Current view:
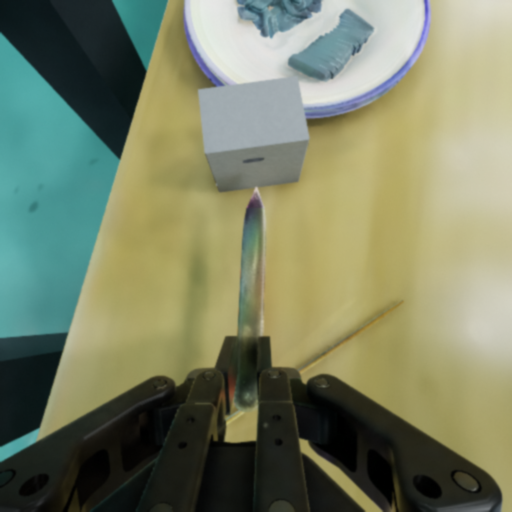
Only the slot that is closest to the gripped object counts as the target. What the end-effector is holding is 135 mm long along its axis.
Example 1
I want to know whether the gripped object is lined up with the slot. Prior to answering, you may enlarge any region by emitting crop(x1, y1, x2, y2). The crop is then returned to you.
crop(190, 130, 350, 290)
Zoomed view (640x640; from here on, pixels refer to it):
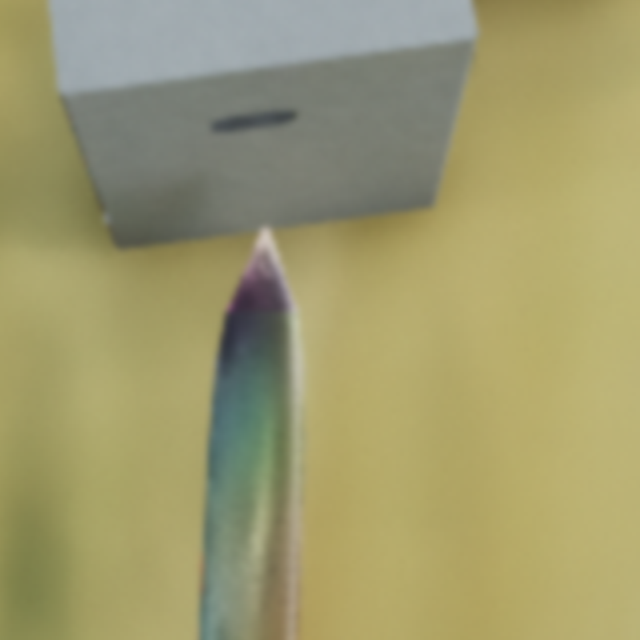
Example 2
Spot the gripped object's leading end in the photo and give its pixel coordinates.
(265, 227)
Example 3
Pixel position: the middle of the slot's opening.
(252, 121)
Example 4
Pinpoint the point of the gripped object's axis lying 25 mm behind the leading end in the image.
(259, 371)
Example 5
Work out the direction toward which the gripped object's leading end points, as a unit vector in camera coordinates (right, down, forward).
[0.04, -0.97, 0.22]
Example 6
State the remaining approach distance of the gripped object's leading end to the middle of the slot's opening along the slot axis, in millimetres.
22 mm
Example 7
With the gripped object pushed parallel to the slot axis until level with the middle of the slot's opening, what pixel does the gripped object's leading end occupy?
(248, 109)
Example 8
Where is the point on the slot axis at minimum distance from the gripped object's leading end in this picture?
(268, 237)
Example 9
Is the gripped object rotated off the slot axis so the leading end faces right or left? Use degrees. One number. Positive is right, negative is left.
10
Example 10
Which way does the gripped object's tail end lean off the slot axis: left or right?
Left
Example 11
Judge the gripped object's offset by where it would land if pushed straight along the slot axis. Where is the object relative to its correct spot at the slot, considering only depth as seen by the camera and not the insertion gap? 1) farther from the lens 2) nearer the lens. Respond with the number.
2
